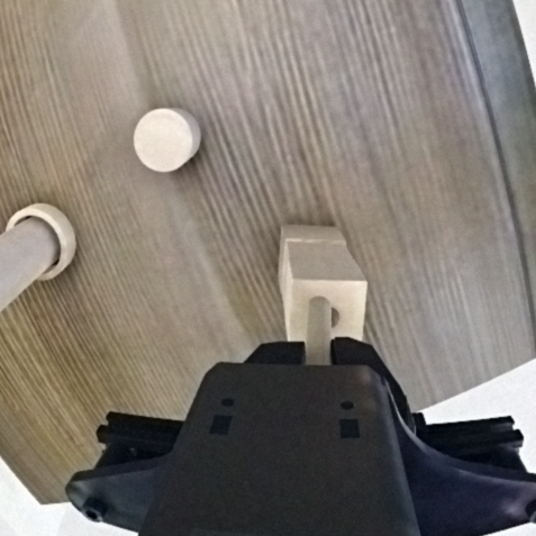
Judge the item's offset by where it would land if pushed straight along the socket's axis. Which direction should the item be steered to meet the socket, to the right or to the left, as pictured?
It should be steered to the right.
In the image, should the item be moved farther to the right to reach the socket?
Yes
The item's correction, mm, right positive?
1.5 mm
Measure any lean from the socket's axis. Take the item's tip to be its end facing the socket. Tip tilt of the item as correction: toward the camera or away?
As correction, the tip should be tilted 2.5° away from the camera.
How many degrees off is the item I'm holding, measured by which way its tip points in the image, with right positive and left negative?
9.2°
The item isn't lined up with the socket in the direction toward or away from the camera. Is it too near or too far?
Too near
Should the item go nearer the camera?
No
